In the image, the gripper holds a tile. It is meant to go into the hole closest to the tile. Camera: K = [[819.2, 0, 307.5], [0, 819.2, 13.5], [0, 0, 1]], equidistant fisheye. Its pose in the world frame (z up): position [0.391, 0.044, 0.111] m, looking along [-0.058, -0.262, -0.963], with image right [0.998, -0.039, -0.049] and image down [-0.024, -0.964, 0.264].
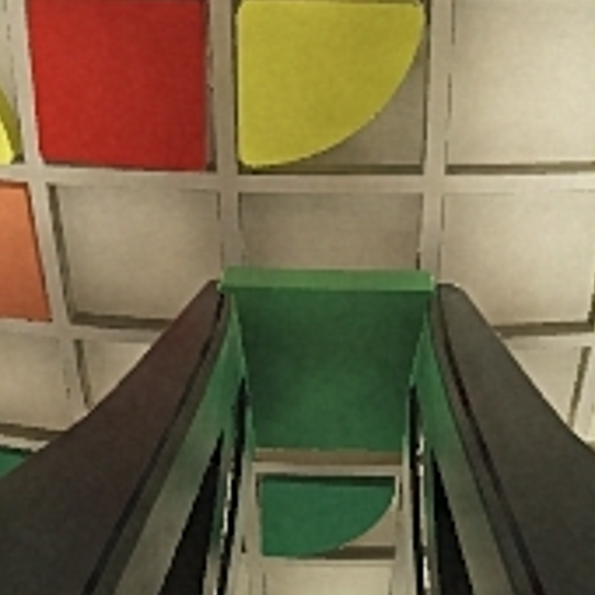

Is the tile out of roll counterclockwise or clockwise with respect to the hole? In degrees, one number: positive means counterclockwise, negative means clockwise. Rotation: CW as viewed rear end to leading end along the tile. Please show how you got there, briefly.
Across its leading end, its midline runs from [225, 349] to [425, 354]
Matched to the hole, that would run from [225, 350] to [425, 352]
So it's rolled about 1° clockwise
=> -1
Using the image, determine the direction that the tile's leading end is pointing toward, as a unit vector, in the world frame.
[-0.01, -0.07, -1.00]
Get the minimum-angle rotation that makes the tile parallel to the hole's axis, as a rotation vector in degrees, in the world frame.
[4, -1, 0]
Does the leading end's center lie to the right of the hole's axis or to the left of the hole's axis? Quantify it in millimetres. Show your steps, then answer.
Leading end at [325, 353], hole at [330, 270]
Gap along the axis ≈ 23.0 mm
Pushed straight in, it lands at [330, 257]
Its miss has a component of 0.9 px left
Scale that way ≈ 6.66 px/mm
Offset = 0.9 / 6.66 = 0.1 mm
=> left, 0.1 mm
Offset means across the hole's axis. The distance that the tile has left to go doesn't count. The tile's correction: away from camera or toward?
Away from the camera.
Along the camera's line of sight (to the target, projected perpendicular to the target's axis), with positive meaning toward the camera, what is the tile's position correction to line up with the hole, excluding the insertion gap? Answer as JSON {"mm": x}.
{"mm": -2.4}
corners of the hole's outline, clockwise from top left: [239, 192], [422, 194], [413, 339], [246, 336]
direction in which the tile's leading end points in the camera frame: [0.04, -0.20, 0.98]
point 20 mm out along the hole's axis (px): [326, 352]
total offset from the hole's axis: 2.4 mm
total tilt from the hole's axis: 4°
